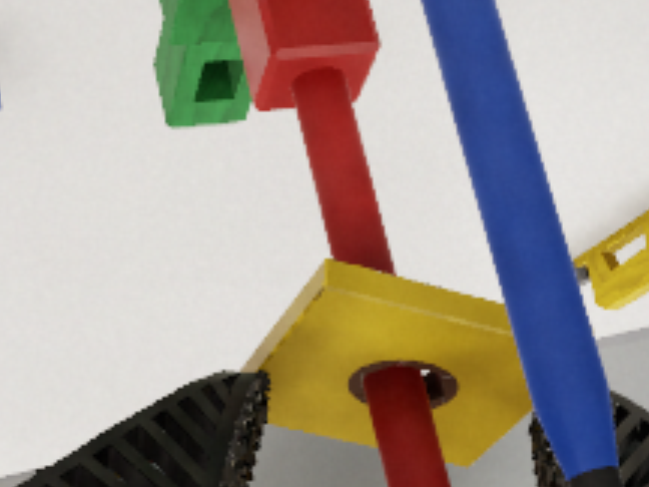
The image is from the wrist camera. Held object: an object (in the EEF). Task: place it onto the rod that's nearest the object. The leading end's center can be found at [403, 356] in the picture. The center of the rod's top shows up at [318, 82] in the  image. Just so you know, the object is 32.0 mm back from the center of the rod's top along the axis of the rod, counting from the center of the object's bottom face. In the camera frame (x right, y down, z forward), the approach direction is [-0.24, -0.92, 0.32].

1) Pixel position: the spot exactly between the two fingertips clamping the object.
[401, 369]
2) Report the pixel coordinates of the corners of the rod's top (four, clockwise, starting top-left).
[271, 55], [386, 46], [361, 106], [252, 116]
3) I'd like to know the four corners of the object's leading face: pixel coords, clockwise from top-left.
[325, 255], [595, 325], [469, 441], [225, 386]
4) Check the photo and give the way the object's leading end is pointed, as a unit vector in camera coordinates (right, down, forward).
[0.02, -0.88, 0.48]
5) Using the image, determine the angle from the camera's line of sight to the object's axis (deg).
60.7°
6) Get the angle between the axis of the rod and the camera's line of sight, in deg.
61.4°
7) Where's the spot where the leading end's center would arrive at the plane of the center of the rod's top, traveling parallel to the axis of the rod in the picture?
[333, 80]
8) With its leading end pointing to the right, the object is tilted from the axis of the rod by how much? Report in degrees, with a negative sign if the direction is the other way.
+14.0
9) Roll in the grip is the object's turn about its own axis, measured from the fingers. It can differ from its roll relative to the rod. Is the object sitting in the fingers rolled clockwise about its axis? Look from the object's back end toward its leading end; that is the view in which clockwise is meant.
yes
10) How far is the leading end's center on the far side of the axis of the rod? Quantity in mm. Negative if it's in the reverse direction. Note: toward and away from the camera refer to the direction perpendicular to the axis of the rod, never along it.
+0.5
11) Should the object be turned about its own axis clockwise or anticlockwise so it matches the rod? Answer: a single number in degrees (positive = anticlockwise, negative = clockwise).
+11.0
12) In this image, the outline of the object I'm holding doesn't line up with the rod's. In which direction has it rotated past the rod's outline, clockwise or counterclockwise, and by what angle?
Clockwise, 11.0°.
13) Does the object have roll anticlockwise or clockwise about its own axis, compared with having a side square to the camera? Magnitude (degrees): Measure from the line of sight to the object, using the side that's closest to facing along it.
clockwise, 23.0°
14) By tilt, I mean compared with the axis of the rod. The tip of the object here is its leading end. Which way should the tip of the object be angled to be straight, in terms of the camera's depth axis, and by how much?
Toward the camera, 10.8°
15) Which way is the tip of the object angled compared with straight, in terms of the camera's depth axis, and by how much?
Away from the camera, 10.8°
